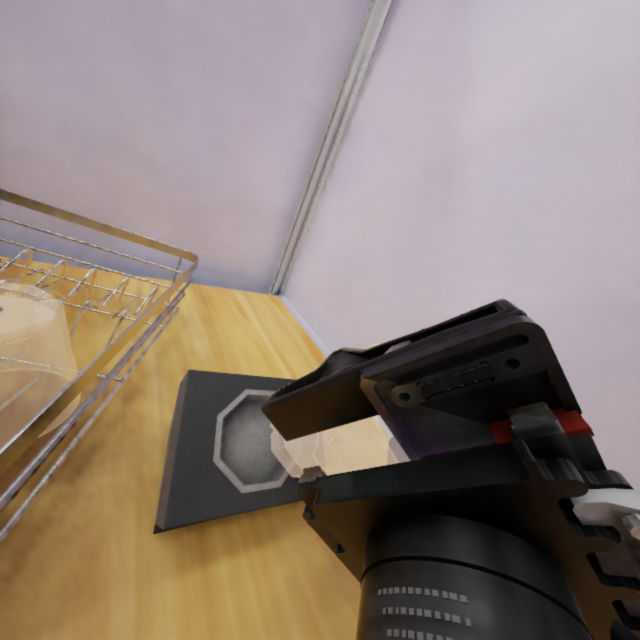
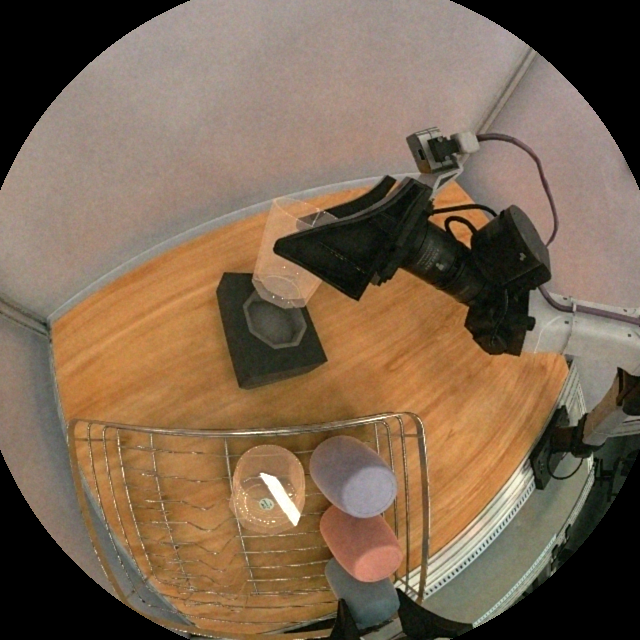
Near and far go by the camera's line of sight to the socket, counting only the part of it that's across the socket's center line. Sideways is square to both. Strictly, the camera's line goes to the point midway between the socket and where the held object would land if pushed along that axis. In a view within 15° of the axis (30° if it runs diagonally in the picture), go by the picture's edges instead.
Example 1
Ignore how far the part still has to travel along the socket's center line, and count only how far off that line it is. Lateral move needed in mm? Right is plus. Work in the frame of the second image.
16 mm
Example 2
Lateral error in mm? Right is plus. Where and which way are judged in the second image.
-16 mm
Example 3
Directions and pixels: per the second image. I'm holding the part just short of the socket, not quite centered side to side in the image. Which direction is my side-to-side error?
Leftward.
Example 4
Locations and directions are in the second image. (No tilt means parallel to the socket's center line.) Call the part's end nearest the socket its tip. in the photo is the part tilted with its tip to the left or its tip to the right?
right
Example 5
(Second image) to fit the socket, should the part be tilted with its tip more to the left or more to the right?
left
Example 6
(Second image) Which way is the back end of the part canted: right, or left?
It's canted left.
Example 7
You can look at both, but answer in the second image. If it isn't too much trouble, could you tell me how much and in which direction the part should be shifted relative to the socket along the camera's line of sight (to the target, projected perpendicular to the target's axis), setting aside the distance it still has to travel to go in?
14 mm toward the camera
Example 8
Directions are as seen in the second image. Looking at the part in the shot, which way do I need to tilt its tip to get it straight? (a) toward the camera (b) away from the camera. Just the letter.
b
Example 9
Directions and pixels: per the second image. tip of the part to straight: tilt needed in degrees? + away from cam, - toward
+10°
